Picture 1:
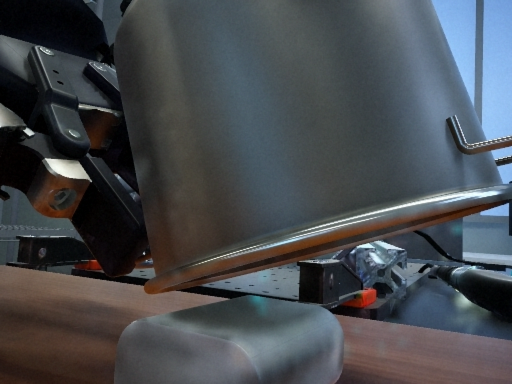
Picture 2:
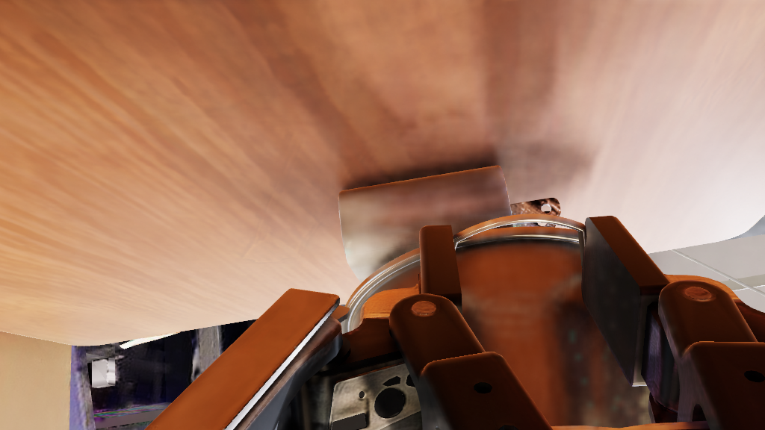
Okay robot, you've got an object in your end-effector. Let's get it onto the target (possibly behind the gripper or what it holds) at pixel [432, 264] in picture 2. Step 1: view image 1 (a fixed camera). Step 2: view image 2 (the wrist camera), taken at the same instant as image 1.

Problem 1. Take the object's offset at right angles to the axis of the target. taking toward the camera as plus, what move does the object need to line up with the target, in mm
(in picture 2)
+15.4 mm
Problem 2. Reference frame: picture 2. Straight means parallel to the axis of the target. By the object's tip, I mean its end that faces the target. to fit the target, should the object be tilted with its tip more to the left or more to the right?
left
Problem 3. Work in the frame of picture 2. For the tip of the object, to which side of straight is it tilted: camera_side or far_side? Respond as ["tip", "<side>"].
["tip", "far_side"]
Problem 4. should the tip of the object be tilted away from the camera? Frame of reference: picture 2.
no
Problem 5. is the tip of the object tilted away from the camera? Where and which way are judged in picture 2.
yes
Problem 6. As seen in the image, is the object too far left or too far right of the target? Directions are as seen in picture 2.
Too far right
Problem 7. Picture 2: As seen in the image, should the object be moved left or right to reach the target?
Left
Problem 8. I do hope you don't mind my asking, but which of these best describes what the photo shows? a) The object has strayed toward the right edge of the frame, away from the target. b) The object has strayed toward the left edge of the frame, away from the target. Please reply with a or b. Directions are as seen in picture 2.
a
